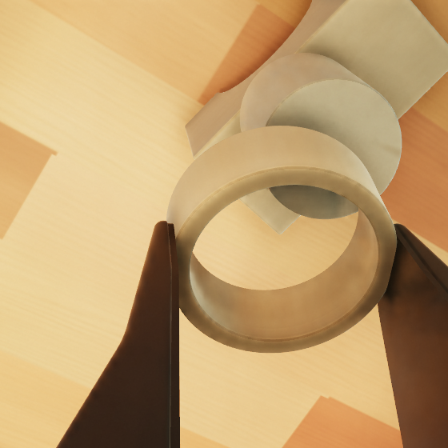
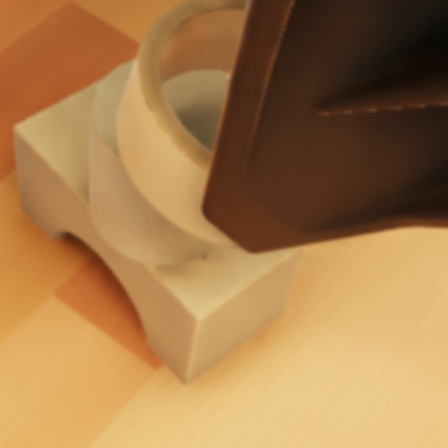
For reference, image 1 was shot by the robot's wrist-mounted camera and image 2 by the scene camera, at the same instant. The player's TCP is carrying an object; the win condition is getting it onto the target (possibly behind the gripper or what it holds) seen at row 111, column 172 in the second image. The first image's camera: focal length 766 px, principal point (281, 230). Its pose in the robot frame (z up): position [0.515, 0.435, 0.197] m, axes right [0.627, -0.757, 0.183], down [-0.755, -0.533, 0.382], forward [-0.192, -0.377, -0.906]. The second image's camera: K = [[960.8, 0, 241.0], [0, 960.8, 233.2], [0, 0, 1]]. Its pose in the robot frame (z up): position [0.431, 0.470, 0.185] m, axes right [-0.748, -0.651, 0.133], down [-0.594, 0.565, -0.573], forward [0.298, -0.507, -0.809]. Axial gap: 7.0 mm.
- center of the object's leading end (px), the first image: (273, 220)
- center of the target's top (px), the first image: (332, 151)
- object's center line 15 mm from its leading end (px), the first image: (285, 267)
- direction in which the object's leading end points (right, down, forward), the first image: [-0.15, -0.55, 0.82]
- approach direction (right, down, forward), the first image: [-0.18, -0.38, 0.91]
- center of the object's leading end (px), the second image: (235, 147)
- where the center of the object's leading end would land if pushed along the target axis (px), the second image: (230, 174)
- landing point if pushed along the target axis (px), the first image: (267, 207)
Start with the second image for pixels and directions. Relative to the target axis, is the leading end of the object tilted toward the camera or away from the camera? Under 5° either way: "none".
none
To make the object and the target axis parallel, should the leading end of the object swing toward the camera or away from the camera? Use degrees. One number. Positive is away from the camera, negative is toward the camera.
-1
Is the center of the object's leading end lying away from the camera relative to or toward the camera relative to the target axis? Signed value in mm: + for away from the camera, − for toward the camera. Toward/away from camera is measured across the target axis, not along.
-12.3
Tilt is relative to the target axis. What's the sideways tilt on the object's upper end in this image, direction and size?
Right, 11°
